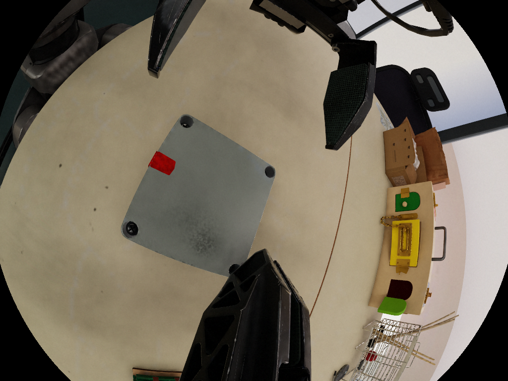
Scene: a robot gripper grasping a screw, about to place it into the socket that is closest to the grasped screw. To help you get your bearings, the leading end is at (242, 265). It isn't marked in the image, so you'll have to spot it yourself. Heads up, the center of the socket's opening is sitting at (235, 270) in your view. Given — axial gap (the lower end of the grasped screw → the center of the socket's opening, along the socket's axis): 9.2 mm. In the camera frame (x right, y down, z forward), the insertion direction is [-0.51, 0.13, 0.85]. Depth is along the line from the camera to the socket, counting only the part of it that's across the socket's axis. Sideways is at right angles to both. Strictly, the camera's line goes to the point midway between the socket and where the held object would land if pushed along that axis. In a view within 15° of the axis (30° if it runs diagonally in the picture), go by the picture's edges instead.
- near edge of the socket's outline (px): (229, 267)
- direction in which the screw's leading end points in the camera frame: [-0.56, 0.18, 0.81]
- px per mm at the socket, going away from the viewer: 1.5
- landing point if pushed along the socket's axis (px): (235, 262)
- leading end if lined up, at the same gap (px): (242, 274)
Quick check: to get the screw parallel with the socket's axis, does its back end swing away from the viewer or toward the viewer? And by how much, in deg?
Hard to tell from this view: somewhere between 21° toward and 45° away. A closer look or another angle would help.
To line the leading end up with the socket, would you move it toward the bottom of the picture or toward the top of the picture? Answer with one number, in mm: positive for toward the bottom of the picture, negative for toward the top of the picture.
+4.4
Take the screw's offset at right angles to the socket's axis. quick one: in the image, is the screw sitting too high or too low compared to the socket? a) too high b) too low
a
